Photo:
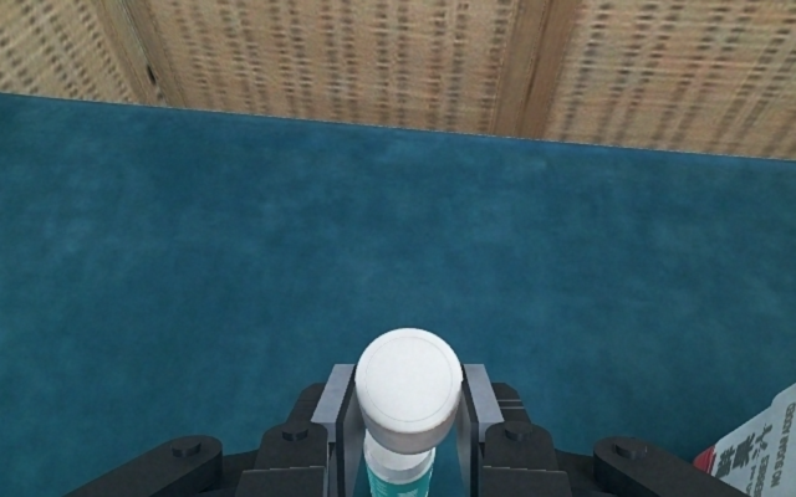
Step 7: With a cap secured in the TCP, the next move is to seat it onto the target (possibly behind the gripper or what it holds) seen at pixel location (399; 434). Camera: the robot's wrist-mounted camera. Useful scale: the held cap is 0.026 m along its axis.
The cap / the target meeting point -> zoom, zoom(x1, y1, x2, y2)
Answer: zoom(290, 277, 510, 497)
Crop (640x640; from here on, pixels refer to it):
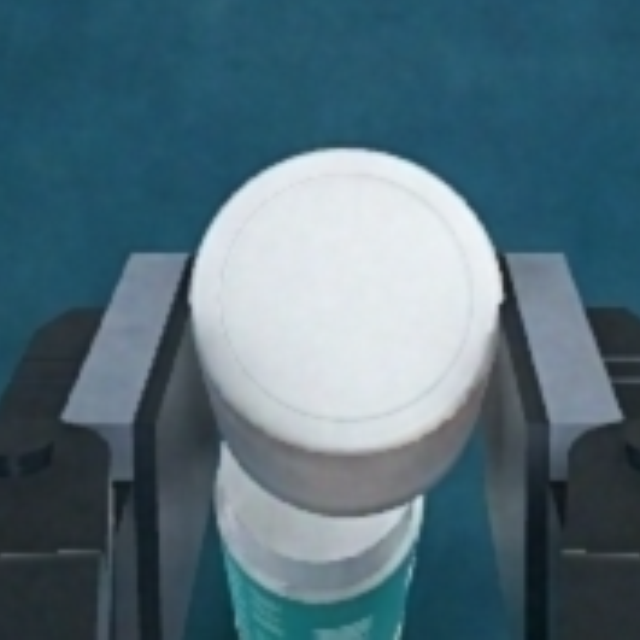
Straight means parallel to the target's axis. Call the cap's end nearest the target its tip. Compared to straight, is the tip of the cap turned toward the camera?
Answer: No
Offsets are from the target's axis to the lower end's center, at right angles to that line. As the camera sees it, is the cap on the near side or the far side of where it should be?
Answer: the near side
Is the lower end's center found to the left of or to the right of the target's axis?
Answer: Right
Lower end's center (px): [345, 377]
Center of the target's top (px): [319, 458]
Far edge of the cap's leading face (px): [345, 246]
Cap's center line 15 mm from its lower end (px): [346, 331]
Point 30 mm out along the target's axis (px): [318, 368]
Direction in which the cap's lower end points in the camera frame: [0.02, 0.49, 0.87]
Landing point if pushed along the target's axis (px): [343, 480]
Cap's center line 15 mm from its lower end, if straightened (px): [347, 320]
